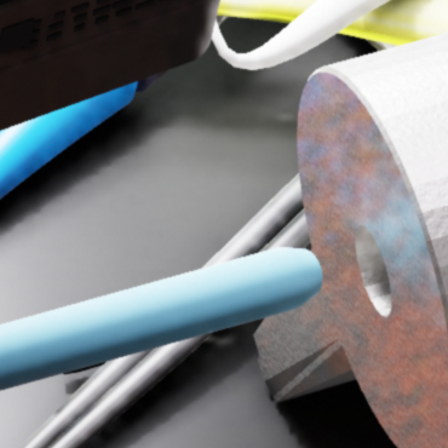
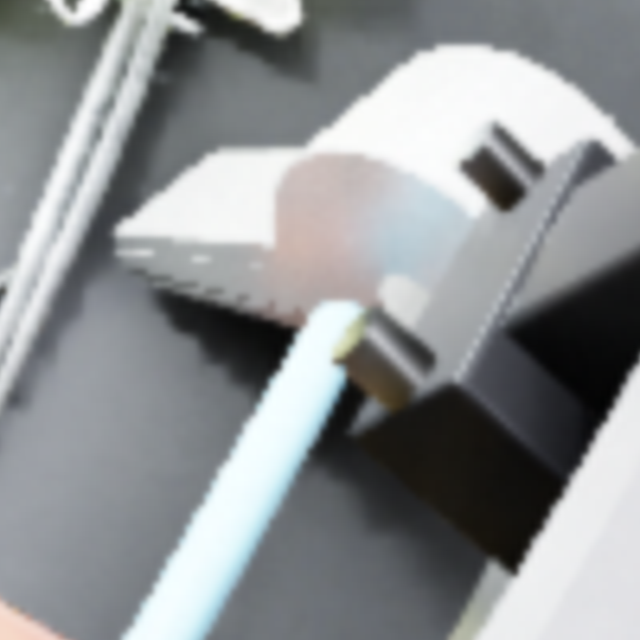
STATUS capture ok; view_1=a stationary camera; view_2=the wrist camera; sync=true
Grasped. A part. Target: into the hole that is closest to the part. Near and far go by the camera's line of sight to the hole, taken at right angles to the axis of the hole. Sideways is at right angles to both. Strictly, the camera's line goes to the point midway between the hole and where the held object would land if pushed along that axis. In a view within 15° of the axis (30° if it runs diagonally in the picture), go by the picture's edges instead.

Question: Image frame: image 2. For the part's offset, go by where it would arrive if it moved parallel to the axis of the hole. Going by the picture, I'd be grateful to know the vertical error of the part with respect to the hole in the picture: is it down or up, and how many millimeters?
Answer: Up, 6.7 mm
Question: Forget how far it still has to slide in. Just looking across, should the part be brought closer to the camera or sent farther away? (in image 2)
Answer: closer
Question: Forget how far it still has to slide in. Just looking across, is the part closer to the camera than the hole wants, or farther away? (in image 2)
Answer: farther away
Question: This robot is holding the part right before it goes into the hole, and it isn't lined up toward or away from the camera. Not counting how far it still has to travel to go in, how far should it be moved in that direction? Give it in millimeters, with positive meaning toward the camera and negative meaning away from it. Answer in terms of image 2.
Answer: +4.0 mm
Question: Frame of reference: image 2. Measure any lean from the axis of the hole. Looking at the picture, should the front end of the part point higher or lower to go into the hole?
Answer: lower
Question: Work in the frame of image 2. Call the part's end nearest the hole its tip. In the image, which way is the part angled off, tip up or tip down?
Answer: Tip up
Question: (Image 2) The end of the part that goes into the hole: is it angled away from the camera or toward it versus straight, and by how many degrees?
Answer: Away from the camera, 16°
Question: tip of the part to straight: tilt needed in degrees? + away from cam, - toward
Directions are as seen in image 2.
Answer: -16°
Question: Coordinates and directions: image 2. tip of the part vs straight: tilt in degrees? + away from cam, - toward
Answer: +16°
